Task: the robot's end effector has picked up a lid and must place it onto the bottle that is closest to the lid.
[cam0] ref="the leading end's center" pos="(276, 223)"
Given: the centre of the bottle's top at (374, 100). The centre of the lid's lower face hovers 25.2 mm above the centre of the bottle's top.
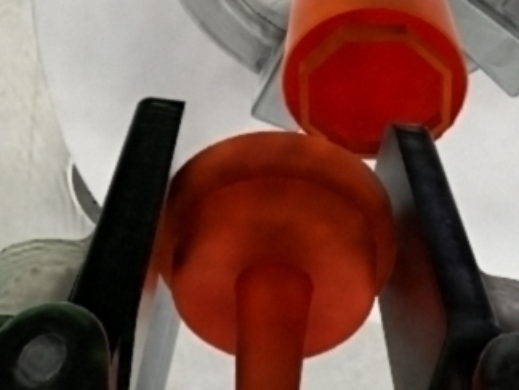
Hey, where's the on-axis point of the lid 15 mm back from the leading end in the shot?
(275, 313)
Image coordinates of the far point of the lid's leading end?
(279, 308)
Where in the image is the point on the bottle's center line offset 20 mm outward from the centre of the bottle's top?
(382, 180)
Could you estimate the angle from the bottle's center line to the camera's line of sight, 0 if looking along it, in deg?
37°
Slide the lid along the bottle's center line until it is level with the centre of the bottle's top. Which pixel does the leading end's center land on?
(287, 116)
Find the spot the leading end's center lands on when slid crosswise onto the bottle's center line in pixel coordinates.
(385, 206)
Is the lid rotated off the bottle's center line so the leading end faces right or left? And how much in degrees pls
left, 4°
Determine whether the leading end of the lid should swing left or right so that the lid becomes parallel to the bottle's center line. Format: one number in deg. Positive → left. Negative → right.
-4
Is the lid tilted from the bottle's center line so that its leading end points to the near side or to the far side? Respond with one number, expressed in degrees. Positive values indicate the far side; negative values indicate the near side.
1
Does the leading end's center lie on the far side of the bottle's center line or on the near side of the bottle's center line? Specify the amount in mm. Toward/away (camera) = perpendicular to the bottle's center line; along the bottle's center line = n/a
far side, 4 mm
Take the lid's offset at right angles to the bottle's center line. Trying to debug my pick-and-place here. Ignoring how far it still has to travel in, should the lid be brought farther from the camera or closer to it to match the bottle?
Closer
